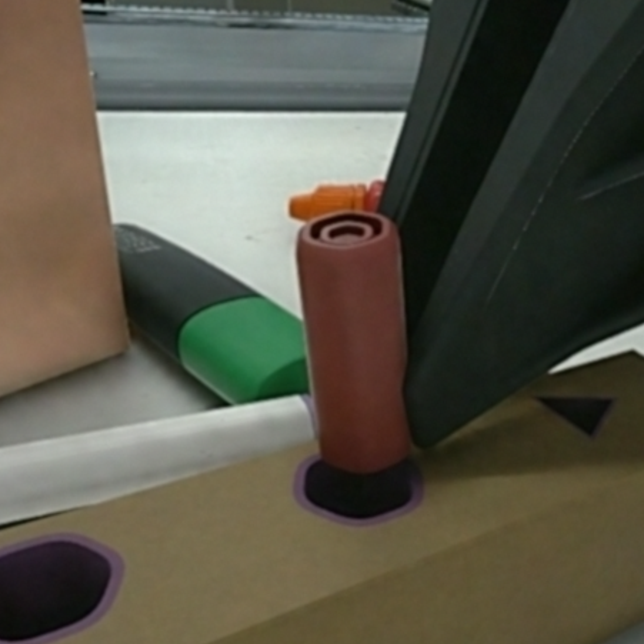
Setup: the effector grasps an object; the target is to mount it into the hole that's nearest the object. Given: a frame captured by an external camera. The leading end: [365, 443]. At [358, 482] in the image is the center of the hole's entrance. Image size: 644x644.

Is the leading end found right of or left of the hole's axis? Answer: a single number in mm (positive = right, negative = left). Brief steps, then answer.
Leading end at [365, 443], hole at [358, 482]
Gap along the axis ≈ 1.2 mm
Pushed straight in, it lands at [365, 451]
Its miss has a component of 5.5 px right
Scale that way ≈ 7.7 px/mm
Offset = 5.5 / 7.7 = 0.7 mm
So: 0.7

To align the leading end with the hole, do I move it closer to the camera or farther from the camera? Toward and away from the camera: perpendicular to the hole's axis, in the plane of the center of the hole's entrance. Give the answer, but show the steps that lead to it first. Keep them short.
Leading end at [365, 443], hole at [358, 482]
Gap along the axis ≈ 1.2 mm
Pushed straight in, it lands at [365, 451]
Its miss has a component of 31.7 px farther from the camera
Scale that way ≈ 4.48 px/mm
Offset = 31.7 / 4.48 = 7.1 mm
So: closer

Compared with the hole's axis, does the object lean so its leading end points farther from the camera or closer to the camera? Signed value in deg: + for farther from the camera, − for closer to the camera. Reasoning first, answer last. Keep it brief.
If it were straight, the object would be seen about 56° from end-on
It's seen about 51° from end-on
Its upper end leans 56 - 51 = 5° closer to the camera, so its leading end points farther from the camera
So: 5

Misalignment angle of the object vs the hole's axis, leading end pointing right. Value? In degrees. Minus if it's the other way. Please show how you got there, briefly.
Leading end at [365, 443]
30 mm back along its center line: [346, 233]
If it were straight, that would be at [373, 223]
The difference has a component of 25.9 px left
At about 8.99 px/mm, that's 25.9 / 8.99 = 2.9 mm
Its upper end leans asin(2.9 / 30) = 6° that way, so its leading end points right
So: 6

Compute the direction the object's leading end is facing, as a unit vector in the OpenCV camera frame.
[0.04, 0.80, 0.61]

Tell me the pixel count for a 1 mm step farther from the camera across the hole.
4.8
